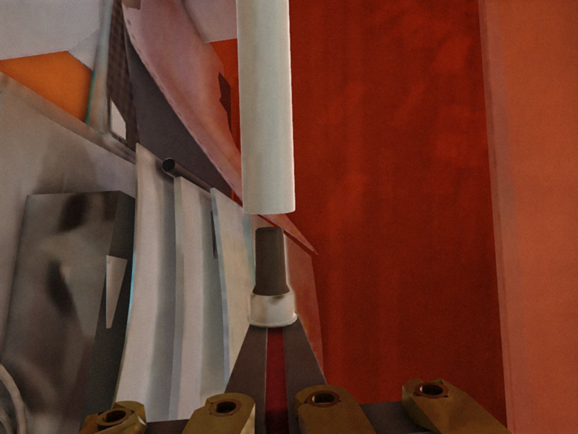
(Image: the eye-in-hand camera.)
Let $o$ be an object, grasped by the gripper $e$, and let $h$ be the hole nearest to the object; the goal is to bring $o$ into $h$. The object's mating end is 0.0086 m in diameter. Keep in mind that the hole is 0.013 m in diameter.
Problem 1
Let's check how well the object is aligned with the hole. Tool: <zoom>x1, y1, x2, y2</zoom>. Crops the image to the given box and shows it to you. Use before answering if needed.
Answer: <zoom>170, 180, 360, 370</zoom>
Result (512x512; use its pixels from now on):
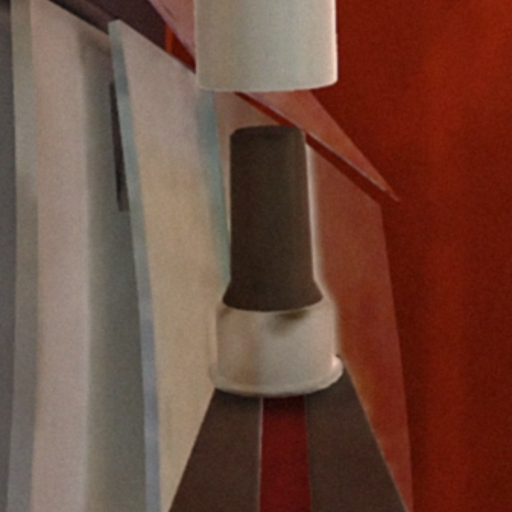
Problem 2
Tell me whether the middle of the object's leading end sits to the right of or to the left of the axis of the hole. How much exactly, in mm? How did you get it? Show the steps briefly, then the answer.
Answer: Leading end at (267, 129), hole at (267, 82)
Gap along the axis ≈ 5.3 mm
Pushed straight in, it lands at (265, 81)
Its miss has a component of 1.9 px left
Scale that way ≈ 9.3 px/mm
Offset = 1.9 / 9.3 = 0.2 mm
Final answer: Left, 0.2 mm
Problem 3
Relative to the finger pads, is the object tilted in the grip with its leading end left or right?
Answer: Right
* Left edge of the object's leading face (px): (228, 131)
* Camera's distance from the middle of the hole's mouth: 13.8 cm
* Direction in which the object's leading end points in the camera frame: [-0.03, -0.99, -0.12]
